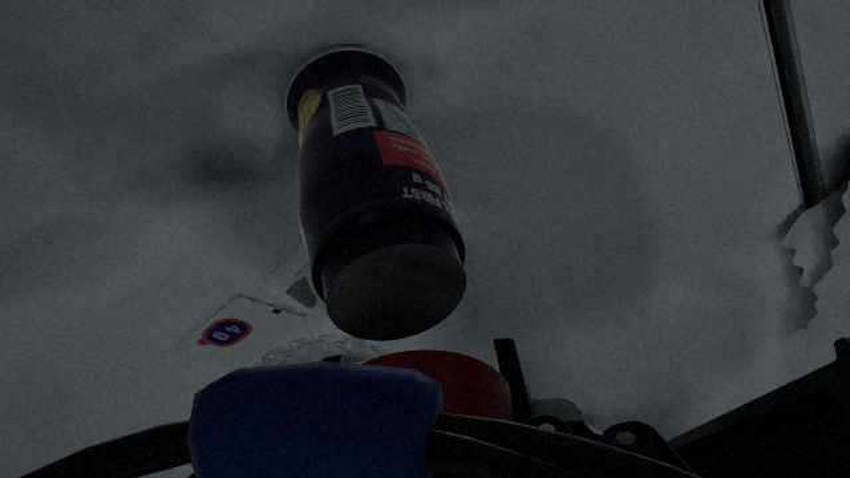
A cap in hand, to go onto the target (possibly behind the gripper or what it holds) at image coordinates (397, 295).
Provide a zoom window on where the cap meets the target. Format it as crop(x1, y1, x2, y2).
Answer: crop(240, 138, 580, 478)
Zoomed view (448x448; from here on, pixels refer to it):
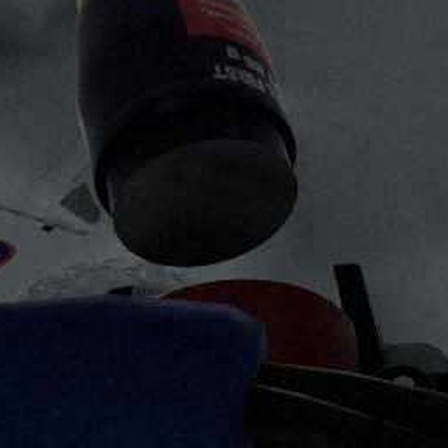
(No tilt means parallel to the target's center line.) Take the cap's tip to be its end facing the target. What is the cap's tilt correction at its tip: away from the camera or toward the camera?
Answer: The tip needs 1.8° toward the camera.
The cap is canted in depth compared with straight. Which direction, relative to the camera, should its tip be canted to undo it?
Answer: Toward the camera
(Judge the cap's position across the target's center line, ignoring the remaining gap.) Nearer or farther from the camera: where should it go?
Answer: nearer
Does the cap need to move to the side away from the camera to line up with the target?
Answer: No
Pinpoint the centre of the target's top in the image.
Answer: (207, 207)
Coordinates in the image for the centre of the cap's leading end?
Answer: (235, 350)
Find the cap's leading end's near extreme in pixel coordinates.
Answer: (217, 279)
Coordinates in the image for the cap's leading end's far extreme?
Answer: (250, 409)
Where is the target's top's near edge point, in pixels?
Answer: (190, 143)
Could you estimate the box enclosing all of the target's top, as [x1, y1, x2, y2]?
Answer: [112, 138, 297, 267]
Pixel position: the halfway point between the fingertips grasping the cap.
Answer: (237, 300)
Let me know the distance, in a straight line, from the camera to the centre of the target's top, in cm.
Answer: 19.1 cm
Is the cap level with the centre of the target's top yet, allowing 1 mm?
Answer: No
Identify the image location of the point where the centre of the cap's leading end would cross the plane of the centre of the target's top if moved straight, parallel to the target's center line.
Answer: (208, 243)
